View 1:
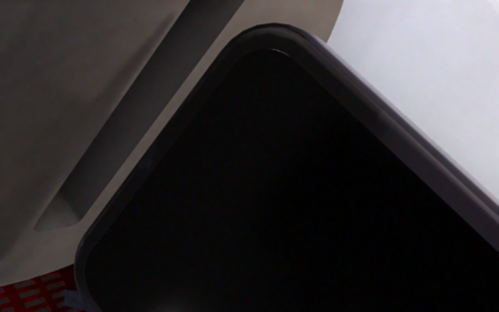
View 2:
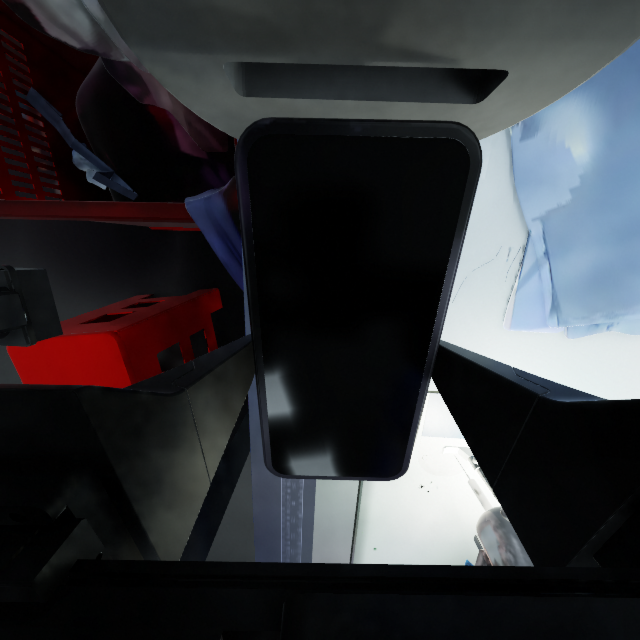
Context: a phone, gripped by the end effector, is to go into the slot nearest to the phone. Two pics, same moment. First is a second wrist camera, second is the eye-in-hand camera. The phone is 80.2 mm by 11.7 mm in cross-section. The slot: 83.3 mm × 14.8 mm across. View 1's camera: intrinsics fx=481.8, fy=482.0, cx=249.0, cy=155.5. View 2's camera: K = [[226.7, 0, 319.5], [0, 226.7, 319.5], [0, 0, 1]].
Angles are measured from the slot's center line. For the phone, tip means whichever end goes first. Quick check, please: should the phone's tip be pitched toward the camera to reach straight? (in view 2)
No

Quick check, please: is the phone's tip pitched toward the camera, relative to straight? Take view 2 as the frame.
Yes

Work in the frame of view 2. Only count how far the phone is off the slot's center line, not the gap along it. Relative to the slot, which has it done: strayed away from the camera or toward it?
toward
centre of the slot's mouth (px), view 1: (137, 113)
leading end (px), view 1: (158, 148)
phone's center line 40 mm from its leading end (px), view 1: (282, 289)
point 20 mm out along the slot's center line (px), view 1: (186, 176)
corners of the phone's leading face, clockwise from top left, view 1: (236, 22), (261, 31), (101, 239), (67, 250)
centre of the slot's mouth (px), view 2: (361, 84)
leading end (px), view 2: (358, 124)
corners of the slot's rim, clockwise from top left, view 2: (219, 61), (514, 69), (479, 104), (238, 96)
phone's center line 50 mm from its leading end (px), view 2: (348, 279)
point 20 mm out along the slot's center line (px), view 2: (356, 158)
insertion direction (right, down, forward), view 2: [0.04, -0.96, -0.26]
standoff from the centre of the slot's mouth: 11.2 mm
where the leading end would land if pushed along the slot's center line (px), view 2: (361, 80)
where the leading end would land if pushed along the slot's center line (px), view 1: (131, 113)

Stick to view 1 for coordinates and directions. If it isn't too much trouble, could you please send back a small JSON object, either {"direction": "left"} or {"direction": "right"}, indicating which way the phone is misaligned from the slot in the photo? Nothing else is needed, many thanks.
{"direction": "left"}

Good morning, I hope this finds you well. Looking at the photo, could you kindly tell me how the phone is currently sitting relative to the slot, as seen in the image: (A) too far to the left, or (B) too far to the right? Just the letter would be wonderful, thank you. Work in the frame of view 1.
A
